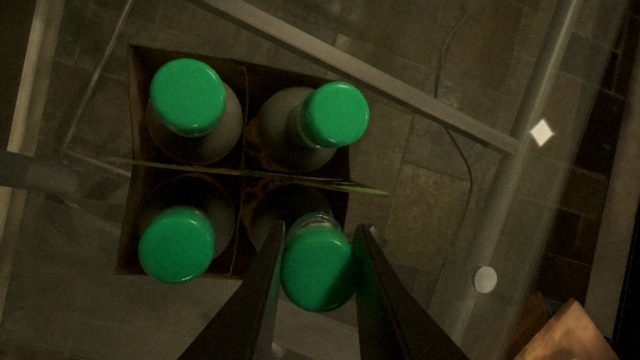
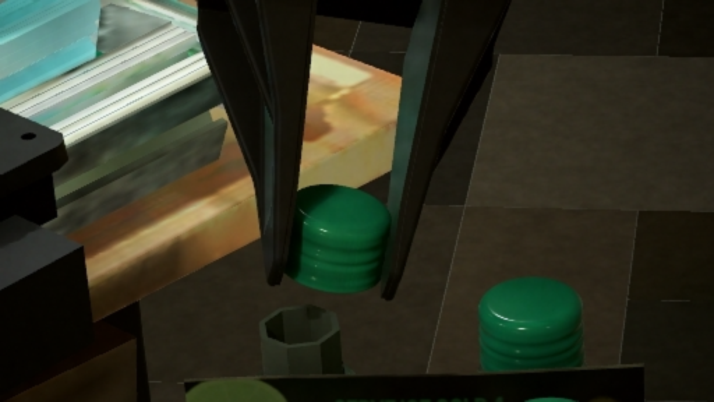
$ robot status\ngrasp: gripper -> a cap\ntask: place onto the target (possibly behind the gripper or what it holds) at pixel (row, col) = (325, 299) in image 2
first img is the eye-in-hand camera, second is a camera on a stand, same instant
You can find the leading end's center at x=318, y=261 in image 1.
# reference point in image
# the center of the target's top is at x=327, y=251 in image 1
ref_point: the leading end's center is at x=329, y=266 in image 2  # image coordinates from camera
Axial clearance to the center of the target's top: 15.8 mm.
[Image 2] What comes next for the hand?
Tilt the cap's rear end 14° left, pivoting on its leading end. Shift the cap 8.3 mm left. Then guide it straight on.
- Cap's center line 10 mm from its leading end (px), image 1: x=319, y=269
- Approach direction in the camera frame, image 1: [-0.27, -0.04, 0.96]
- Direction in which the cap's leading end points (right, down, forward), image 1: [-0.04, -0.04, 1.00]
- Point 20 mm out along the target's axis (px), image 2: x=293, y=254
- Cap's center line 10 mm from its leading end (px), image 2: x=336, y=230
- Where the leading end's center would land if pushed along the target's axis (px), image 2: x=333, y=323
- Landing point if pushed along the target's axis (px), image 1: x=307, y=251
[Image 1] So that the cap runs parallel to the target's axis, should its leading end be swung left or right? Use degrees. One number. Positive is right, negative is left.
-14
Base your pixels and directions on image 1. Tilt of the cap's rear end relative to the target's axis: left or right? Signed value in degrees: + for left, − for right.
14
